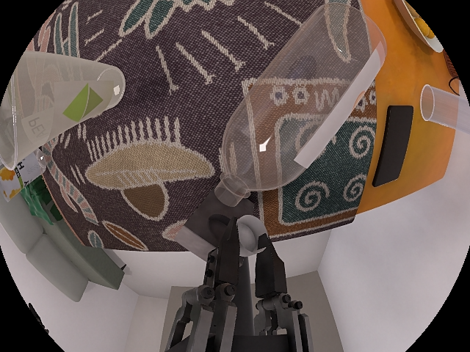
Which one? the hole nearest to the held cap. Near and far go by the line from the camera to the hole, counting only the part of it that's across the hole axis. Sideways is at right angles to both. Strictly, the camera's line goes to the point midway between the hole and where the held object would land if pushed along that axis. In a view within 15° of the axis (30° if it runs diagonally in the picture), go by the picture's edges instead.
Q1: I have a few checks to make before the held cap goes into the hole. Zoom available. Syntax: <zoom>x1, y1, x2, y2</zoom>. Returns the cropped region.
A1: <zoom>160, 190, 270, 300</zoom>
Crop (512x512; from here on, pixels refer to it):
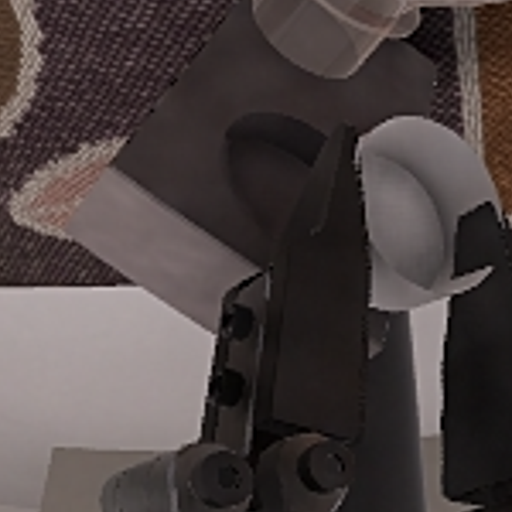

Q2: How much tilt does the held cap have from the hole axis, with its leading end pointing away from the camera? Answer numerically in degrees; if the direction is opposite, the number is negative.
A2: +15

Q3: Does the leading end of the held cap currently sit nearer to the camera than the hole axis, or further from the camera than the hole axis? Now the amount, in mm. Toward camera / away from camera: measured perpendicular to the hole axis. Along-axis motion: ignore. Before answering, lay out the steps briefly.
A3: Leading end at (380, 228), hole at (302, 182)
Gap along the axis ≈ 7.0 mm
Pushed straight in, it lands at (358, 248)
Its miss has a component of 7.6 px nearer to the camera
Scale that way ≈ 3.23 px/mm
Offset = 7.6 / 3.23 = 2.4 mm
Answer: 2.4 mm nearer

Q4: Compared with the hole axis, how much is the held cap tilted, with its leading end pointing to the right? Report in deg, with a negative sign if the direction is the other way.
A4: -10
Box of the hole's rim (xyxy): [221, 111, 376, 259]
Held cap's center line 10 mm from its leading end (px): (414, 212)
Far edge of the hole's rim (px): (341, 149)
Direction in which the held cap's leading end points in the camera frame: [-0.56, 0.55, 0.63]
